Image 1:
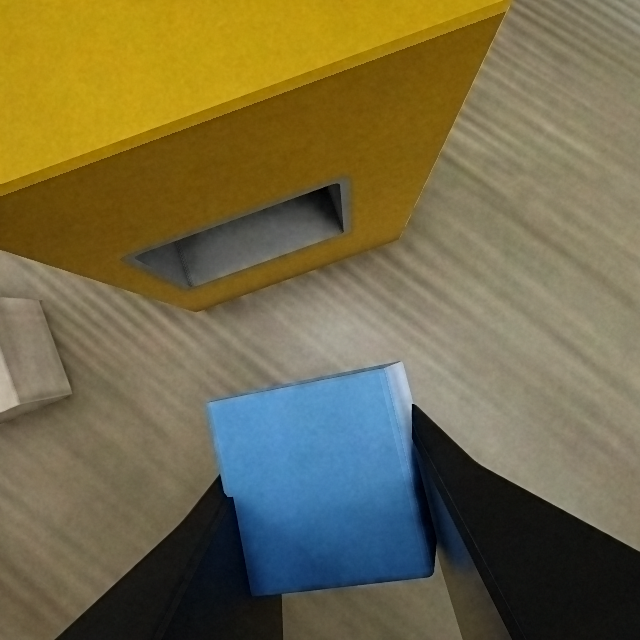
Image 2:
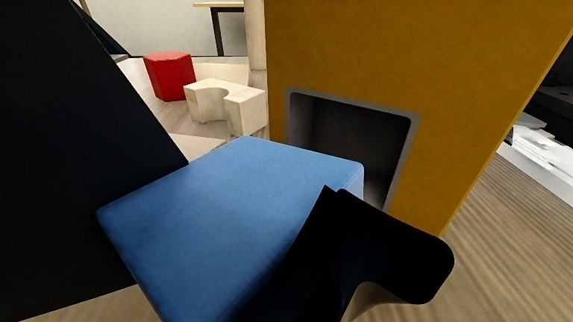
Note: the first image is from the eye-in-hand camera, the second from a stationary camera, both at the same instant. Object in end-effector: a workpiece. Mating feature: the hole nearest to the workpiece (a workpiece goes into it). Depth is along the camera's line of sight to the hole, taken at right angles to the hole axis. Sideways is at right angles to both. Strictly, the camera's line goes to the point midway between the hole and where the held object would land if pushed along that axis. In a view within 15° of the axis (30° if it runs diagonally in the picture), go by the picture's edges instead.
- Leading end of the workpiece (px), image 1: (313, 379)
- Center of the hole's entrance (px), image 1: (255, 243)
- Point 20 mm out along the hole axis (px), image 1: (289, 342)
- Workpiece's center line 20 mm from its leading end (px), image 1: (336, 492)
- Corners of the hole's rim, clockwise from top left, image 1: (129, 257), (343, 180), (343, 233), (192, 287)
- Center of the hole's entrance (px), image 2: (336, 153)
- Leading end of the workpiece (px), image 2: (300, 202)
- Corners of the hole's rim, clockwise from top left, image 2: (289, 90), (415, 118), (381, 212), (288, 174)
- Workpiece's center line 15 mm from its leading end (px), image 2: (249, 248)
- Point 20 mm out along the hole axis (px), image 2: (307, 190)
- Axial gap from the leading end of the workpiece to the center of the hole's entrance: 28 mm
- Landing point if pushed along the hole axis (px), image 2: (345, 145)
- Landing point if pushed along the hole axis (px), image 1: (263, 234)
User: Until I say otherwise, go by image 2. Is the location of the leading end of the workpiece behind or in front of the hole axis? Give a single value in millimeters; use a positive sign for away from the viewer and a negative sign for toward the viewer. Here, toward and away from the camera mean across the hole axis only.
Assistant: -4
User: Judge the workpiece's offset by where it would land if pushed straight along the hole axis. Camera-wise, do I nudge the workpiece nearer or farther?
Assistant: farther
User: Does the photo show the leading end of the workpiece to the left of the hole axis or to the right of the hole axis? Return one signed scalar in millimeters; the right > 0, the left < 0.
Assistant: 0
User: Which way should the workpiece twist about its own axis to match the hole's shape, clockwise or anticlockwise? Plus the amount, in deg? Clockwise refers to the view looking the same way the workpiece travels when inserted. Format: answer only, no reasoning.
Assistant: 11° clockwise
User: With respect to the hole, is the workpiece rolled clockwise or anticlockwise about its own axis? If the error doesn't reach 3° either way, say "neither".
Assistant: Anticlockwise
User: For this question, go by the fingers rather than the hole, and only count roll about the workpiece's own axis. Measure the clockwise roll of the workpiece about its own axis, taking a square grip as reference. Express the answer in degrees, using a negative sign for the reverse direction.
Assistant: -7
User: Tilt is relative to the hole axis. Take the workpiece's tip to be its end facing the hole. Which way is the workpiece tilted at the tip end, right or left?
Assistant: Right
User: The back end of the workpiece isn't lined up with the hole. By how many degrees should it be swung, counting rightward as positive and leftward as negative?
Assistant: +8°
